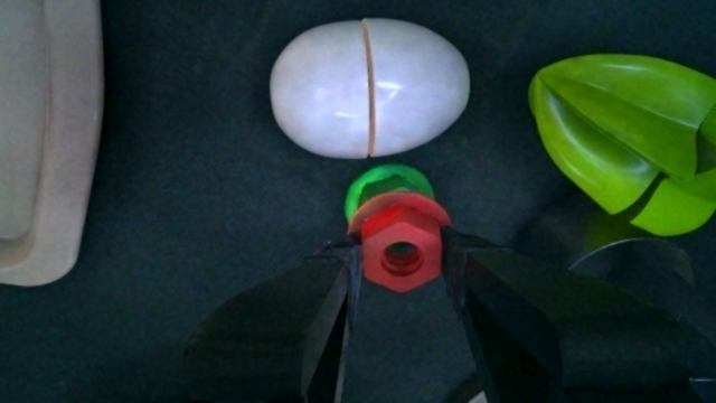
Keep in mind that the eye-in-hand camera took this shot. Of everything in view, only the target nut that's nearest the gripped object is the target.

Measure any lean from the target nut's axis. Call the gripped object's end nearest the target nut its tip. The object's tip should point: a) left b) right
a
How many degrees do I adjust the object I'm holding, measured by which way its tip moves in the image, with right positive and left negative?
-7°
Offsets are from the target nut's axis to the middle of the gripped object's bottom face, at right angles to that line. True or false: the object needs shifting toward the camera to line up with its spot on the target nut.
False
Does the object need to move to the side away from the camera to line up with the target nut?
Yes
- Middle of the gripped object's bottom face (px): (399,235)
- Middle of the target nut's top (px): (394,221)
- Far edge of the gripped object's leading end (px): (412,275)
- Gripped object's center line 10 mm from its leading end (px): (401,253)
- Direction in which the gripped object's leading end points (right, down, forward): [0.02, -0.50, 0.87]
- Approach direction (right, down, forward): [-0.09, -0.47, 0.88]
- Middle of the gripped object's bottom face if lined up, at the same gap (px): (400,240)
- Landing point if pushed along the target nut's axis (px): (393,217)
